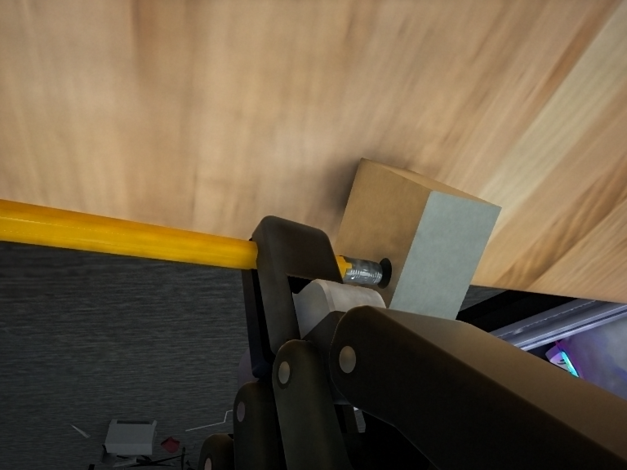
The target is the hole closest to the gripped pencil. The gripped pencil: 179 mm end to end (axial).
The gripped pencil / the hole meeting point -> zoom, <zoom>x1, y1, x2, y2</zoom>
<zoom>300, 210, 410, 320</zoom>
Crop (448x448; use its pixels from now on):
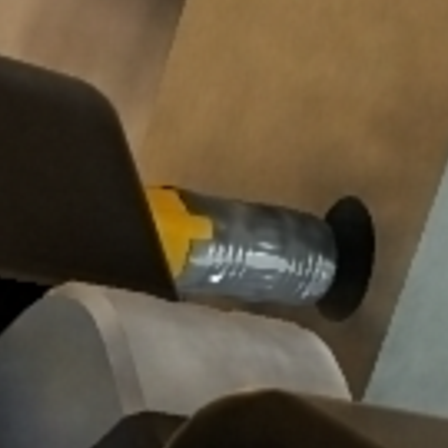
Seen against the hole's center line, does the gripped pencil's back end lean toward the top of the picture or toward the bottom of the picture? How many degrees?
Down, 1°
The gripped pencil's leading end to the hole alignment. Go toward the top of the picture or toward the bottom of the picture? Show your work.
Leading end at [305, 259], hole at [341, 258]
Gap along the axis ≈ 3.5 mm
Pushed straight in, it lands at [343, 266]
Its miss has a component of 7.4 px toward the bottom of the picture
Scale that way ≈ 12.23 px/mm
Offset = 7.4 / 12.23 = 0.6 mm
Answer: Up
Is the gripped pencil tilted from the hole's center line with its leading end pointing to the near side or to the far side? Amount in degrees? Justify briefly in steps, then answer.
If it were straight, the gripped pencil would be seen about 63° from end-on
It's seen about 45° from end-on
Its back end leans 63 - 45 = 18° to the near side, so its leading end points to the far side
Answer: Far side, 18°
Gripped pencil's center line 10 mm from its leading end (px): [214, 246]
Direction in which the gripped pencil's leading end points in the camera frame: [0.80, 0.16, 0.58]
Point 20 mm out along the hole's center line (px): [115, 220]
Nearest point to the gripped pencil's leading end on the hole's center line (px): [303, 252]
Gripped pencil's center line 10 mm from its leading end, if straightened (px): [192, 241]
